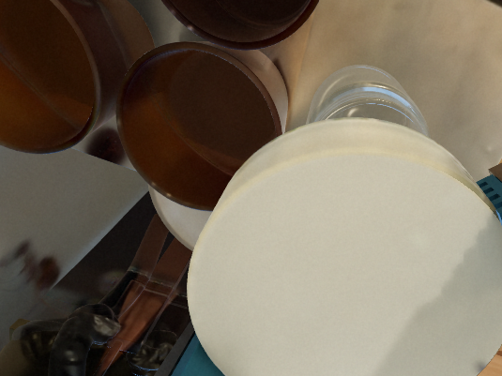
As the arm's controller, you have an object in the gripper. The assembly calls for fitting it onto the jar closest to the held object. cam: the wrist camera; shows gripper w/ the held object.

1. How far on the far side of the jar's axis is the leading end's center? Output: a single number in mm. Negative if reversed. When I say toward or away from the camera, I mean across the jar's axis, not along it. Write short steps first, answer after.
Leading end at [351, 261], jar at [368, 167]
Gap along the axis ≈ 106.8 mm
Pushed straight on, it lands at [344, 139]
Its miss has a component of 31.3 px towards the camera
Scale that way ≈ 2.34 px/mm
Offset = 31.3 / 2.34 = 13.4 mm
Answer: -13.4
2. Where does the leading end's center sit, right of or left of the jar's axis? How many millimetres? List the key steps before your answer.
Leading end at [351, 261], jar at [368, 167]
Gap along the axis ≈ 106.8 mm
Pushed straight on, it lands at [344, 139]
Its miss has a component of 20.6 px left
Scale that way ≈ 2.33 px/mm
Offset = 20.6 / 2.33 = 8.8 mm
Answer: left, 8.8 mm
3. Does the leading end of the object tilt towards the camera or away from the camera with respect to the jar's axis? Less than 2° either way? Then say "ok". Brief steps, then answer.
Leading end at [351, 261]
20 mm back along its center line: [355, 313]
If it were straight, that would be at [354, 313]
The difference has a component of 0.9 px away from the camera
At about 4.38 px/mm, that's 0.9 / 4.38 = 0.2 mm
Its tail end leans asin(0.2 / 20) = 1° that way, so its leading end points towards the camera
Answer: ok
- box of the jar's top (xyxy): [305, 98, 431, 225]
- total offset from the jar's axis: 16.0 mm
